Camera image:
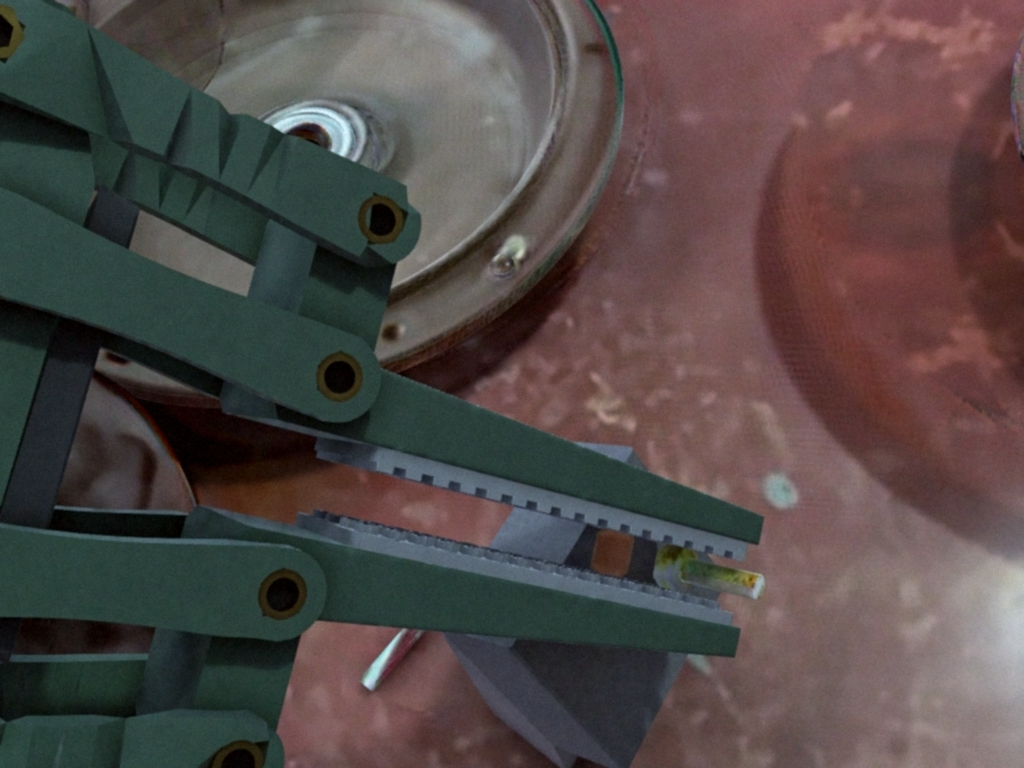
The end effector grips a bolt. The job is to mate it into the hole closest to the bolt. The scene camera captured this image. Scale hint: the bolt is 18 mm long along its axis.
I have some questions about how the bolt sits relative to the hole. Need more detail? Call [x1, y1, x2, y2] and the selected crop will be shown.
[560, 410, 850, 700]
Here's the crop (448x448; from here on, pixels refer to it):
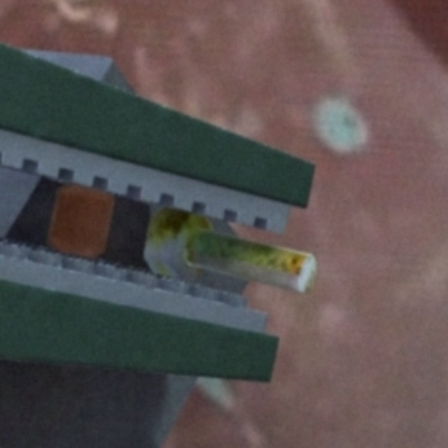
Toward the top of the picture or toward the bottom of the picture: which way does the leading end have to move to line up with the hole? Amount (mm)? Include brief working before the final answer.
Leading end at [163, 239], hole at [81, 220]
Gap along the axis ≈ 11.5 mm
Pushed straight in, it lands at [84, 224]
Its miss has a component of 3.0 px toward the bottom of the picture
Scale that way ≈ 8.86 px/mm
Offset = 3.0 / 8.86 = 0.3 mm
So: up, 0.3 mm
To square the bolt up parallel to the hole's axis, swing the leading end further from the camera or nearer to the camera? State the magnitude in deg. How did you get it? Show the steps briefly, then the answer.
Leading end at [163, 239]
10 mm back along its center line: [244, 254]
If it were straight, that would be at [238, 253]
The difference has a component of 6.8 px further from the camera
At about 5.67 px/mm, that's 6.8 / 5.67 = 1.2 mm
Its tail end leans asin(1.2 / 10) = 7° that way, so its leading end points nearer to the camera
So: further, 7°
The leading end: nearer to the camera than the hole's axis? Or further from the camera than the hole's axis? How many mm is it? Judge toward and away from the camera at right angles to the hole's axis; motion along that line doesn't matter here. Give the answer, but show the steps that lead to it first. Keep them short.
Leading end at [163, 239], hole at [81, 220]
Gap along the axis ≈ 11.5 mm
Pushed straight in, it lands at [84, 224]
Its miss has a component of 3.6 px further from the camera
Scale that way ≈ 5.79 px/mm
Offset = 3.6 / 5.79 = 0.6 mm
So: further, 0.6 mm
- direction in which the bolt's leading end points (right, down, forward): [-0.76, -0.06, 0.65]
